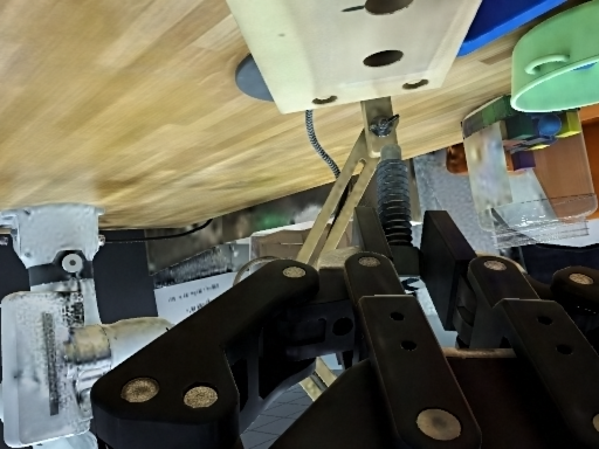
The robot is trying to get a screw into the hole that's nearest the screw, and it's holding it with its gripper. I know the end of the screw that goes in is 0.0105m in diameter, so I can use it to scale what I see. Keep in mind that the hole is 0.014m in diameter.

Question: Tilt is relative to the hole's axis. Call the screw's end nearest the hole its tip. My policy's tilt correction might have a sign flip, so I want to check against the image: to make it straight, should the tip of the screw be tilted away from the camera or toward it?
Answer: The tip should be tilted toward the camera.
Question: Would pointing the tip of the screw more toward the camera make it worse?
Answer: No
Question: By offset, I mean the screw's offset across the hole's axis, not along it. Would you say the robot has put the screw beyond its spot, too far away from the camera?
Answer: Yes
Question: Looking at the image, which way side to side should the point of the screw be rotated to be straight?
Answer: Left
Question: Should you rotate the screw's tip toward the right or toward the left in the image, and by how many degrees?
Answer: Toward the left, 5°
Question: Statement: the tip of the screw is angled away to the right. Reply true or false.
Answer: true
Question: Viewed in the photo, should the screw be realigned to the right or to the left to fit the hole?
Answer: Right
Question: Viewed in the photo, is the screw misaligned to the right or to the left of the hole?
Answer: Left
